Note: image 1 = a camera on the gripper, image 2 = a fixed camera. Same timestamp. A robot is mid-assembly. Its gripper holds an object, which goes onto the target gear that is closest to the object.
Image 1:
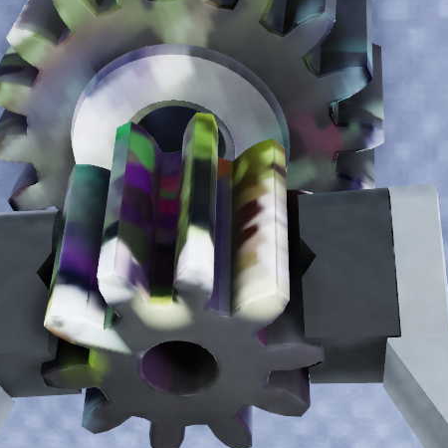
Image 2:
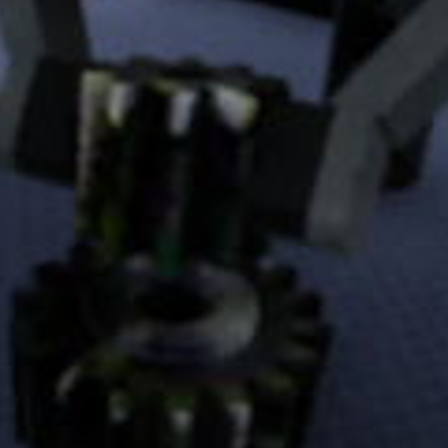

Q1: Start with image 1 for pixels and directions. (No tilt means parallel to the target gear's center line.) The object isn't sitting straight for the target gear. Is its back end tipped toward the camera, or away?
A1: Away
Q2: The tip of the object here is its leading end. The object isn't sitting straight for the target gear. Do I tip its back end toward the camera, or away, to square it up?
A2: Toward
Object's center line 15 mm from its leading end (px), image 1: (182, 300)
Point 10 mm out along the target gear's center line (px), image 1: (166, 193)
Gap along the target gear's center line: 8.7 mm
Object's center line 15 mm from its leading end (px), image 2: (182, 140)
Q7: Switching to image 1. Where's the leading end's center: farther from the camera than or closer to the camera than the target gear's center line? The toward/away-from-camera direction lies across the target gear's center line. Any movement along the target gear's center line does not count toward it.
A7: Farther
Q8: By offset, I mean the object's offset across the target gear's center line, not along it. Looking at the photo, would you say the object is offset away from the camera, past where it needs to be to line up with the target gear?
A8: Yes
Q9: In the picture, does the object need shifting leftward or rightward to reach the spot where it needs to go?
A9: It needs shifting leftward.
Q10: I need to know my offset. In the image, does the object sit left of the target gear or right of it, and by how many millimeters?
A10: Right of it, 3.0 mm
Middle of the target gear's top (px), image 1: (177, 151)
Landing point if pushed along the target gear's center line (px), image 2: (170, 282)
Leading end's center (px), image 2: (174, 235)
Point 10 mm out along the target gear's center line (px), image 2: (177, 241)
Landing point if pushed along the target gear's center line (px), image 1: (196, 175)
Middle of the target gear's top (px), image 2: (172, 297)
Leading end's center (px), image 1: (188, 212)
